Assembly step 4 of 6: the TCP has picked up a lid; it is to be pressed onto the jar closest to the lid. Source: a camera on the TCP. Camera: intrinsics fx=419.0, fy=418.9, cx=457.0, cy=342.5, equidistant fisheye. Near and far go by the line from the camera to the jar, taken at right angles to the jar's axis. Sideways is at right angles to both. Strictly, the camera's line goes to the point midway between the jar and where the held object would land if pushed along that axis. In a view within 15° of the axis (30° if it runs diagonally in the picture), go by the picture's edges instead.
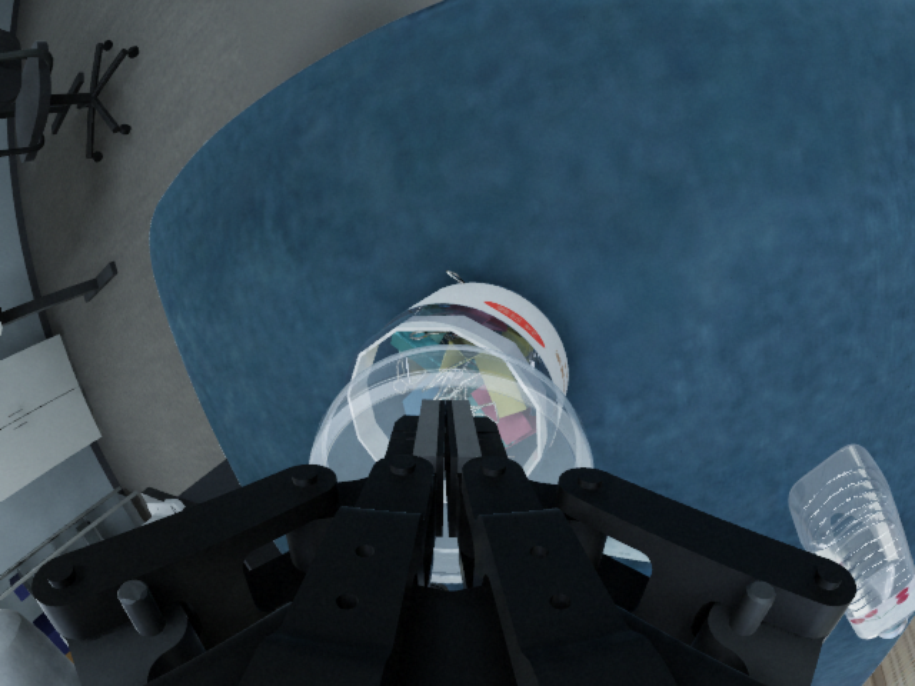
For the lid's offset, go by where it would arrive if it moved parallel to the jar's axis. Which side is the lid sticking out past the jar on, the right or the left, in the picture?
right

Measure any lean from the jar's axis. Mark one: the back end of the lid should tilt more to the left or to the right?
left

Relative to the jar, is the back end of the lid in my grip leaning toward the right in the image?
Yes

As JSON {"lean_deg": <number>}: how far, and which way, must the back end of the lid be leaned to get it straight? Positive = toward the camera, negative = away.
{"lean_deg": -10}
